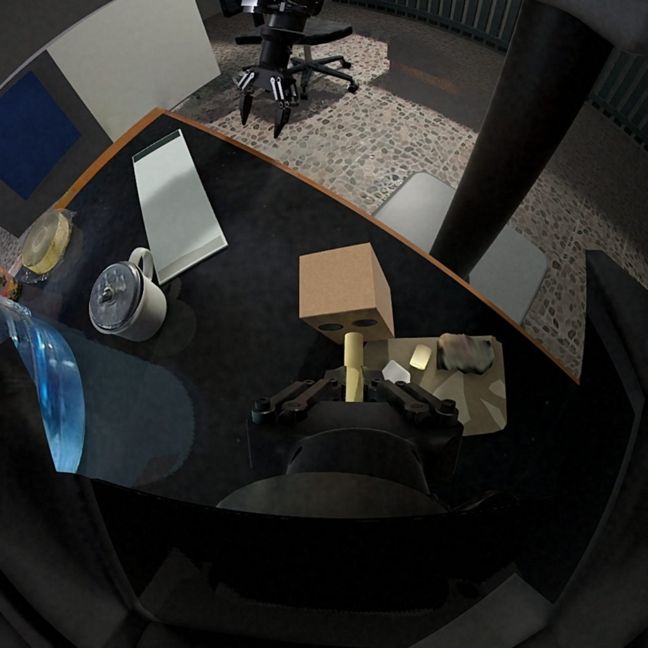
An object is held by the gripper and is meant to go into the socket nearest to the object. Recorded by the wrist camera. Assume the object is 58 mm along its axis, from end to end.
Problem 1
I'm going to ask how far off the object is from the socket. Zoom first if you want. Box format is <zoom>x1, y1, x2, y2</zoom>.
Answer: <zoom>300, 310, 420, 430</zoom>
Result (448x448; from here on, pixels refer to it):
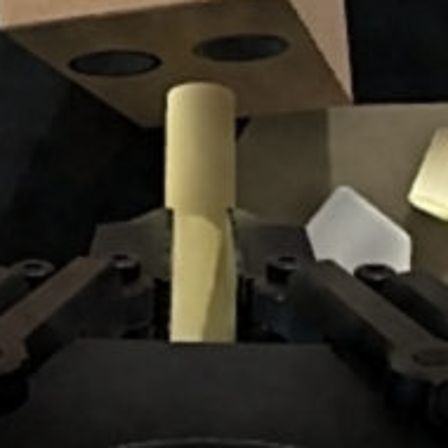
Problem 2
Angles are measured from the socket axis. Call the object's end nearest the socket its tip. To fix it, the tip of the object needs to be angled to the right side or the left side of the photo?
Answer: It needs to be angled to the left side.
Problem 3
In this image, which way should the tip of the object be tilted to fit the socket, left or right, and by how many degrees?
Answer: Left, 3 degrees
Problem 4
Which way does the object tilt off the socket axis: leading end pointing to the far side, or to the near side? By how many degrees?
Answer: far side, 8 deg
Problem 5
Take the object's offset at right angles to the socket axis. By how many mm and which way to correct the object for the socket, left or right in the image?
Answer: 8.9 mm right
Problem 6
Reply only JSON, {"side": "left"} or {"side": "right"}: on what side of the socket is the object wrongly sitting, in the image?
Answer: {"side": "left"}
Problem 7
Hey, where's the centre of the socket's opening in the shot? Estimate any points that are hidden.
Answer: [240, 48]
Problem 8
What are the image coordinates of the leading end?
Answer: [200, 95]
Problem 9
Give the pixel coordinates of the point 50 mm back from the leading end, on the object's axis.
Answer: [198, 332]
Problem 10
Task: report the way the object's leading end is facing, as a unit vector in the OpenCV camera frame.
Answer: [0.04, -0.91, 0.40]
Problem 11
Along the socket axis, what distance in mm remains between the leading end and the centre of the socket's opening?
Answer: 9.6 mm
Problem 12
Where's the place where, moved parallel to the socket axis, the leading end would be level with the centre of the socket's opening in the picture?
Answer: [198, 51]
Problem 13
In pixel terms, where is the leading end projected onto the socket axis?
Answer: [243, 92]
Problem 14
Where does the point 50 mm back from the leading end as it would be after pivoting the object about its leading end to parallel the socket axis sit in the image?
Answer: [211, 336]
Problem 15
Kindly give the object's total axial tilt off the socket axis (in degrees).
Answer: 8 deg
